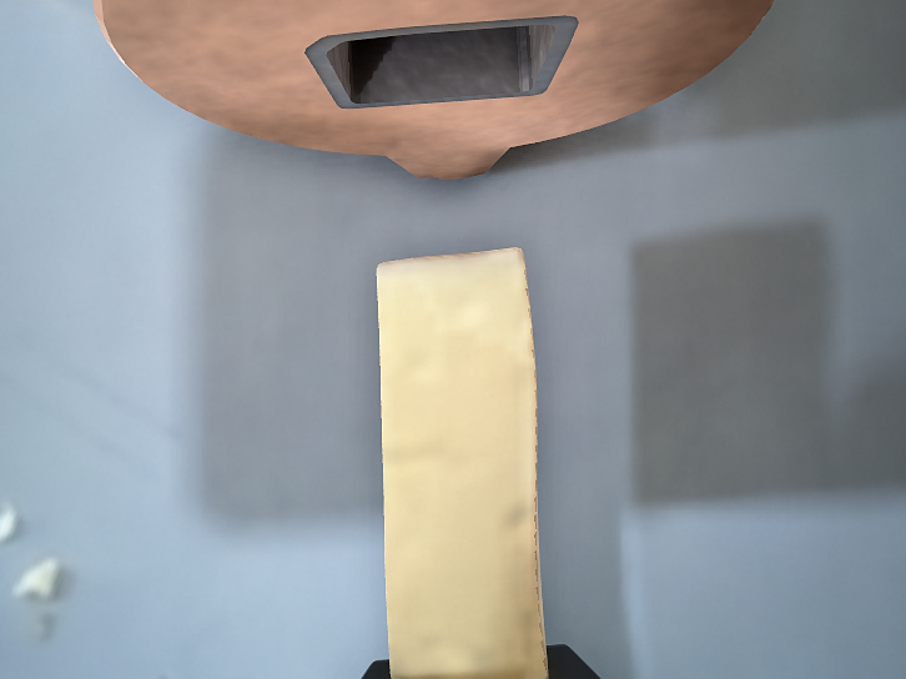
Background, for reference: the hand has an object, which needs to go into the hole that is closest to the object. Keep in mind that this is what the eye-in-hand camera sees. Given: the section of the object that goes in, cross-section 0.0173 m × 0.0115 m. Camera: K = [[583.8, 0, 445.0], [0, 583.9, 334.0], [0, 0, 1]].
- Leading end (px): [453, 253]
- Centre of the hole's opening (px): [441, 69]
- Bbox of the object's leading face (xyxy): [371, 240, 526, 264]
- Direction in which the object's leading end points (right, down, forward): [-0.07, -1.00, -0.01]
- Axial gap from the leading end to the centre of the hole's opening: 16.2 mm
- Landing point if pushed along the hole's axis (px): [445, 108]

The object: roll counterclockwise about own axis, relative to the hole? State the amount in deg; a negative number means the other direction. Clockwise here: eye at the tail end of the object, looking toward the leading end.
+8

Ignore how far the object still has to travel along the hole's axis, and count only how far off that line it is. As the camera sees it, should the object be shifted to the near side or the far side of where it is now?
the near side

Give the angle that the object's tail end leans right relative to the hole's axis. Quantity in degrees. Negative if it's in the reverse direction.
+1

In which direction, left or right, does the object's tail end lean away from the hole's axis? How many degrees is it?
Right, 1°
